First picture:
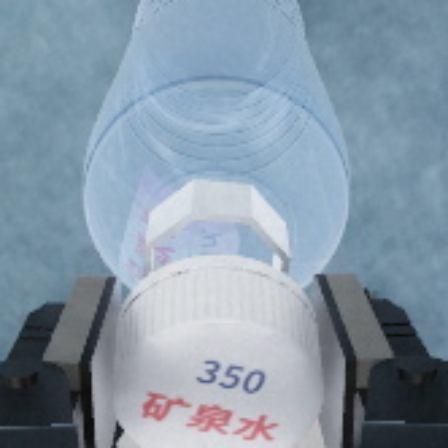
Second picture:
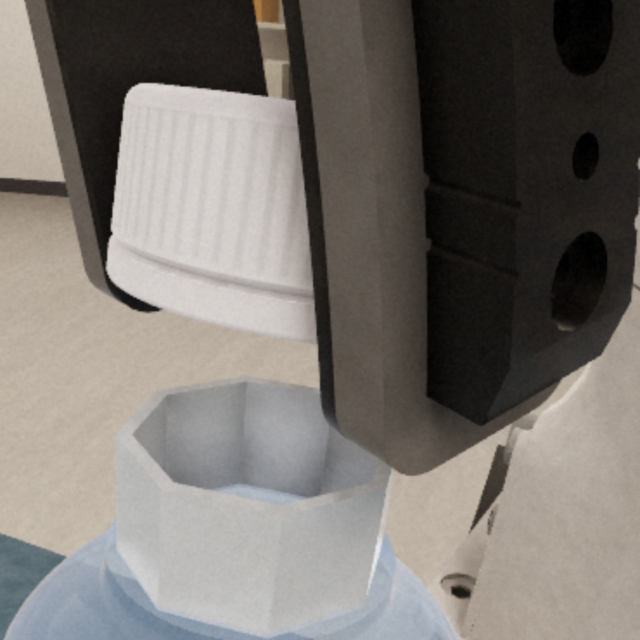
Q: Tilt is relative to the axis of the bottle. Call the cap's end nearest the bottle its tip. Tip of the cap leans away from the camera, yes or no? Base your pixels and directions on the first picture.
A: No
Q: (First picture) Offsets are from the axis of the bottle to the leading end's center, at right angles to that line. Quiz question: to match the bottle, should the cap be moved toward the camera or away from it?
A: Toward it
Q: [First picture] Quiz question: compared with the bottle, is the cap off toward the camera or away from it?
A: Away from it
